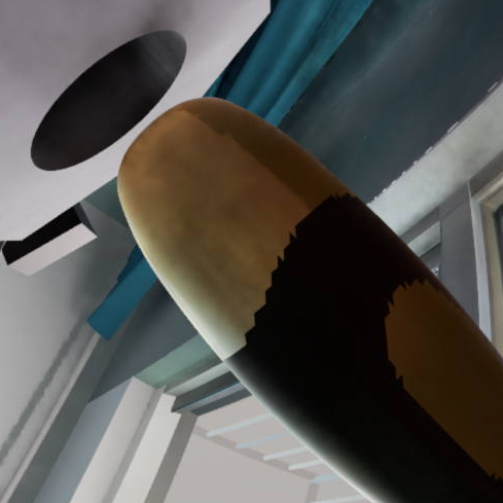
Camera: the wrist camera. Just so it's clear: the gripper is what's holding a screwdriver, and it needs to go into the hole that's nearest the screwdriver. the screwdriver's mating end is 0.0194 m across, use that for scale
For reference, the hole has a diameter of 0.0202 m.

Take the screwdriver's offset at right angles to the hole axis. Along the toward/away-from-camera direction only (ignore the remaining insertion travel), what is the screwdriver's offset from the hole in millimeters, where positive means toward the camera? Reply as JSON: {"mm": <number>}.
{"mm": -3.7}

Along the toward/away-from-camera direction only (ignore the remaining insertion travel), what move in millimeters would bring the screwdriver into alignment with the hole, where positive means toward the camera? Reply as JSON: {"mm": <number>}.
{"mm": 3.7}

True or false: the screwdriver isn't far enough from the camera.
False

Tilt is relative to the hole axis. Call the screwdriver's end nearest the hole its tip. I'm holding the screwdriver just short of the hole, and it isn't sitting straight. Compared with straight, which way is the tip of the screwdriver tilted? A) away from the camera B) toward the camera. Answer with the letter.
A

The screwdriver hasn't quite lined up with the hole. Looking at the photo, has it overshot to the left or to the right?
It has overshot to the right.

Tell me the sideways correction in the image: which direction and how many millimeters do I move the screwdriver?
Left, 1.7 mm

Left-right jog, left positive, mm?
1.7 mm
